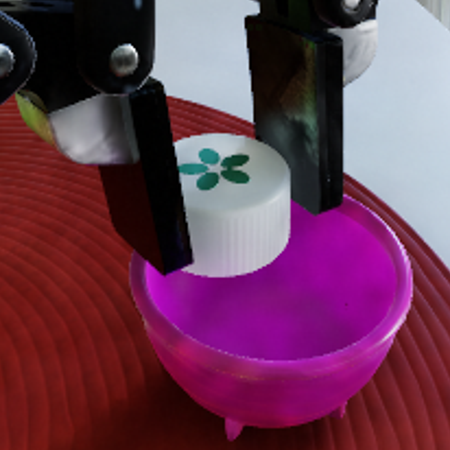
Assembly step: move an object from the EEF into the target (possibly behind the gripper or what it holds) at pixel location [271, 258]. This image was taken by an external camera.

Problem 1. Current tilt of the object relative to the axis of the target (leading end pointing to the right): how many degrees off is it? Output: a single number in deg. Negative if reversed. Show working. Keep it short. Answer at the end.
Leading end at [219, 232]
10 mm back along its center line: [217, 193]
If it were straight, that would be at [217, 194]
The difference has a component of 0.1 px to the left
At about 4.92 px/mm, that's 0.1 / 4.92 = 0.0 mm
Its top leans asin(0.0 / 10) = 0° that way
Final answer: 0
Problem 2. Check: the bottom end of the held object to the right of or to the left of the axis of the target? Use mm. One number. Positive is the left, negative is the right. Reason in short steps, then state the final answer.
Leading end at [219, 232], target at [271, 258]
Gap along the axis ≈ 1.8 mm
Pushed straight in, it lands at [219, 239]
Its miss has a component of 52.2 px to the left
Scale that way ≈ 4.73 px/mm
Offset = 52.2 / 4.73 = 11.0 mm
Final answer: +11.0
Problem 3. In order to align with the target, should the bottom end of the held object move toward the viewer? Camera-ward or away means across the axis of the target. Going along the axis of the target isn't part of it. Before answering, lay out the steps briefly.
Leading end at [219, 232], target at [271, 258]
Gap along the axis ≈ 1.8 mm
Pushed straight in, it lands at [219, 239]
Its miss has a component of 18.5 px away from the viewer
Scale that way ≈ 3.15 px/mm
Offset = 18.5 / 3.15 = 5.9 mm
Final answer: yes
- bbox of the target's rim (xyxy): [143, 182, 399, 358]
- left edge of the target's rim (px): [143, 256]
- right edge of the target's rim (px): [398, 262]
